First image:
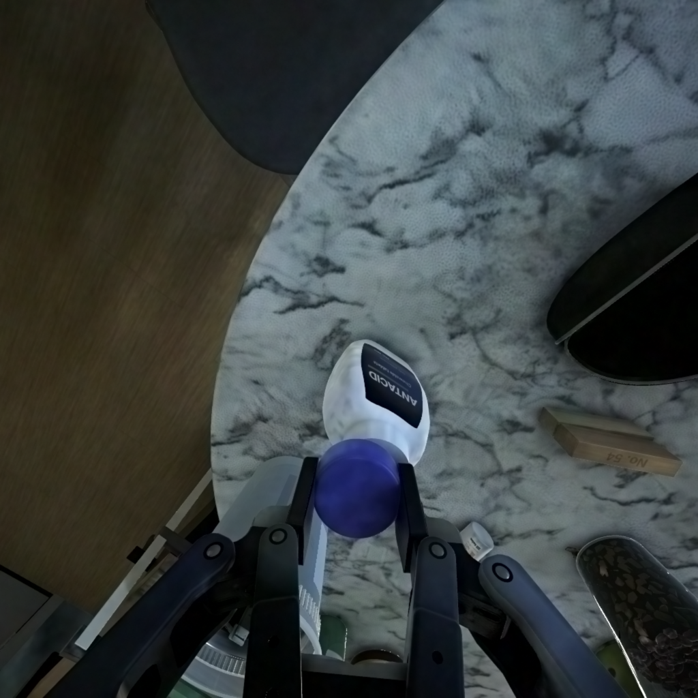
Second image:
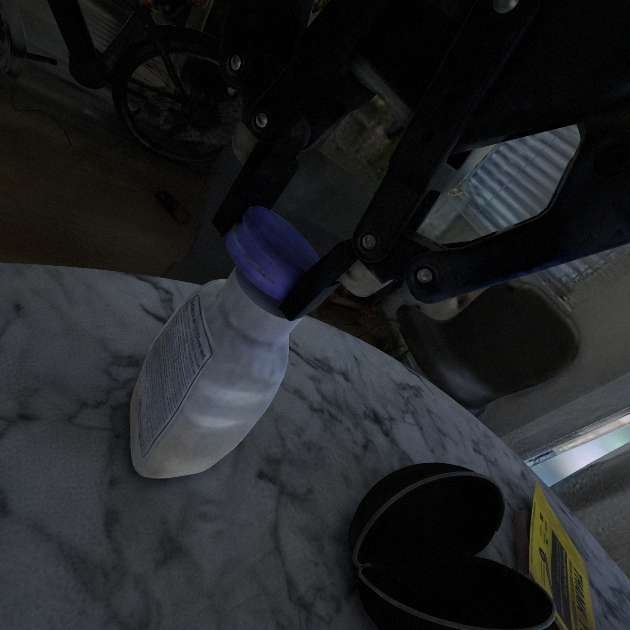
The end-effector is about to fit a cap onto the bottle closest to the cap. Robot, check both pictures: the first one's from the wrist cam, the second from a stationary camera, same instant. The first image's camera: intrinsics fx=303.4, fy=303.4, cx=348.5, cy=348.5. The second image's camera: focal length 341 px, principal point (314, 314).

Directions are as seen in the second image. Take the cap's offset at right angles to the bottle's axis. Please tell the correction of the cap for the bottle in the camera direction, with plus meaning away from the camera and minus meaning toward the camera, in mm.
-1 mm
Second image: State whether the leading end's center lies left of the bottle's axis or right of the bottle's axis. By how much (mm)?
left, 7 mm
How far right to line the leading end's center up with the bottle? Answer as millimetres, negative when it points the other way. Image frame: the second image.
7
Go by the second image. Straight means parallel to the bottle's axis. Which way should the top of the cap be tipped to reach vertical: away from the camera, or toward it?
toward
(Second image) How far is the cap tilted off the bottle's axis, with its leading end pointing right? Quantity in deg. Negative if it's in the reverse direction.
-7
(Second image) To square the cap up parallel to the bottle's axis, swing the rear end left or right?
left
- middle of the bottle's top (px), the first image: (373, 470)
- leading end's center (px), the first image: (357, 478)
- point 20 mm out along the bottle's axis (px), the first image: (371, 503)
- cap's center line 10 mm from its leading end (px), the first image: (357, 491)
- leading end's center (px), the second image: (265, 266)
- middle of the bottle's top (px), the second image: (274, 286)
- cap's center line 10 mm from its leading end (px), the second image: (281, 249)
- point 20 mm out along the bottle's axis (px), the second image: (300, 250)
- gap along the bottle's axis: 4 mm
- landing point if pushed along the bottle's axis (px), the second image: (260, 274)
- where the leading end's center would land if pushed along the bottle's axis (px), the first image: (358, 471)
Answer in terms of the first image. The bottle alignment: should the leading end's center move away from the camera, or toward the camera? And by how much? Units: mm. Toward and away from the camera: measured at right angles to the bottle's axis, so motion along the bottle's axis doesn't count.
toward, 2 mm
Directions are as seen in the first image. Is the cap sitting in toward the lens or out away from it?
out
